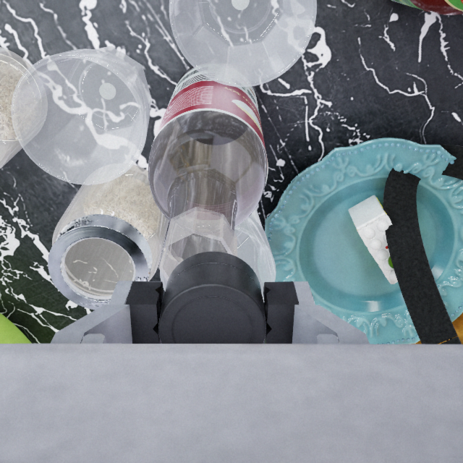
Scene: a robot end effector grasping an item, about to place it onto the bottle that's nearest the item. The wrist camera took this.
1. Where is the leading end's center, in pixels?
[213, 293]
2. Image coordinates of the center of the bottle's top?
[197, 264]
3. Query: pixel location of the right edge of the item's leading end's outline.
[260, 296]
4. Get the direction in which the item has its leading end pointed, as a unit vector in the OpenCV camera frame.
[-0.02, -0.40, 0.92]
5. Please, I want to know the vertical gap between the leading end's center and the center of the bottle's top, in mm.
14.4
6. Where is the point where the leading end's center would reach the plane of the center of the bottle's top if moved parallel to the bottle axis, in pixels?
[214, 271]
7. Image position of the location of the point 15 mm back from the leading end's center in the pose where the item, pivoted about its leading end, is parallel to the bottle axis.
[212, 319]
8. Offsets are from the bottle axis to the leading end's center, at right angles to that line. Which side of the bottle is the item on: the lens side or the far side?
the far side
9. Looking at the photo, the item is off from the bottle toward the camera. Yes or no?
No
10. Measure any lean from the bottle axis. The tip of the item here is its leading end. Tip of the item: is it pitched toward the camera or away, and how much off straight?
Away, 4°
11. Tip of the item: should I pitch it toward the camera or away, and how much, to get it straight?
Toward, 4°
